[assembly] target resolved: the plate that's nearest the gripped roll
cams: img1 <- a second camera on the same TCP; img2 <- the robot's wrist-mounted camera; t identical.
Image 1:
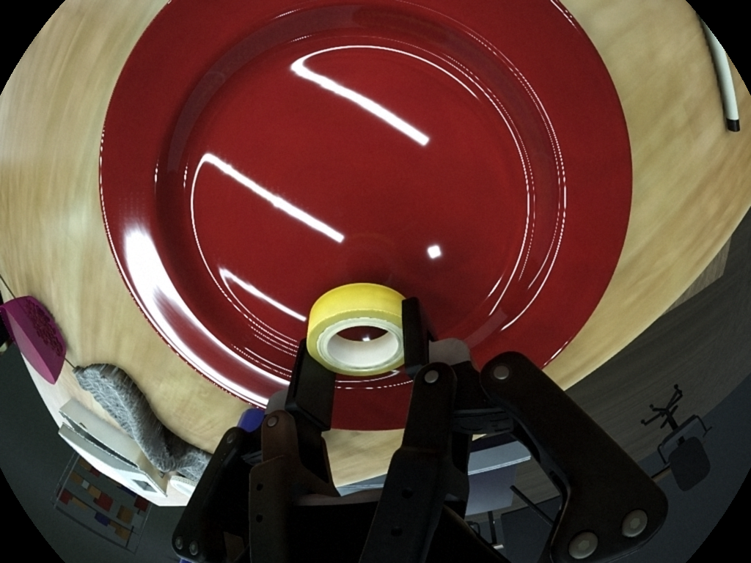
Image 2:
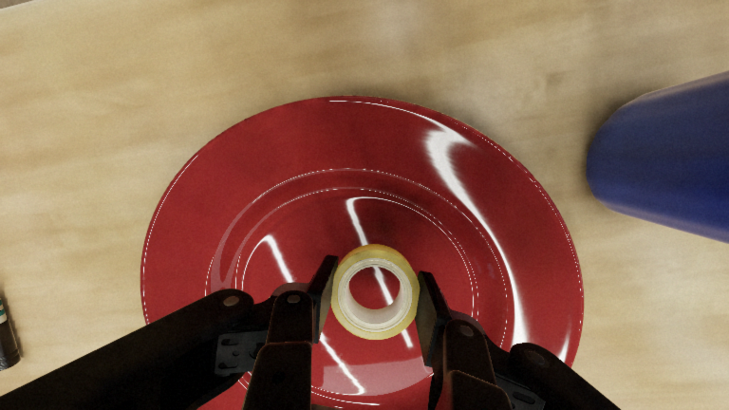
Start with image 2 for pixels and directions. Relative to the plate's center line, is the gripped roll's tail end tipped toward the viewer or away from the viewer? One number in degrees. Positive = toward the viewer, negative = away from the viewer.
11
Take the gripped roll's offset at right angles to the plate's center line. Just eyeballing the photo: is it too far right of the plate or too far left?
It's too far right.
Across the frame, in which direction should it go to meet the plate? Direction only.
left
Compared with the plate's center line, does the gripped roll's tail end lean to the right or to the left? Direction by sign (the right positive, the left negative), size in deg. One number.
0
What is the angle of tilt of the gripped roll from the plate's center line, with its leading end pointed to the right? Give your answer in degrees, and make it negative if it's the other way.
0
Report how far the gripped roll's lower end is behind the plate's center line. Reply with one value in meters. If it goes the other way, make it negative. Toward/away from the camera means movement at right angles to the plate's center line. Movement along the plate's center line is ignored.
-0.0335
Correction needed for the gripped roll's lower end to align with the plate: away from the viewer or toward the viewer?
away
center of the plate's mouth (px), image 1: (343, 240)
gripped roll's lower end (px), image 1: (361, 321)
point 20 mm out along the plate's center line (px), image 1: (335, 264)
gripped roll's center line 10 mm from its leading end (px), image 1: (362, 339)
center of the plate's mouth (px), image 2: (349, 323)
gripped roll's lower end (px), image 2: (374, 283)
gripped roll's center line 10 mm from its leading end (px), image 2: (374, 291)
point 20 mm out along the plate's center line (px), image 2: (344, 351)
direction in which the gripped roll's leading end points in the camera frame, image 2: [0.03, -0.02, 1.00]
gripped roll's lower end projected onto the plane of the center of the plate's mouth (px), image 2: (374, 277)
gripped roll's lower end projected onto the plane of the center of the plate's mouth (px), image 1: (362, 312)
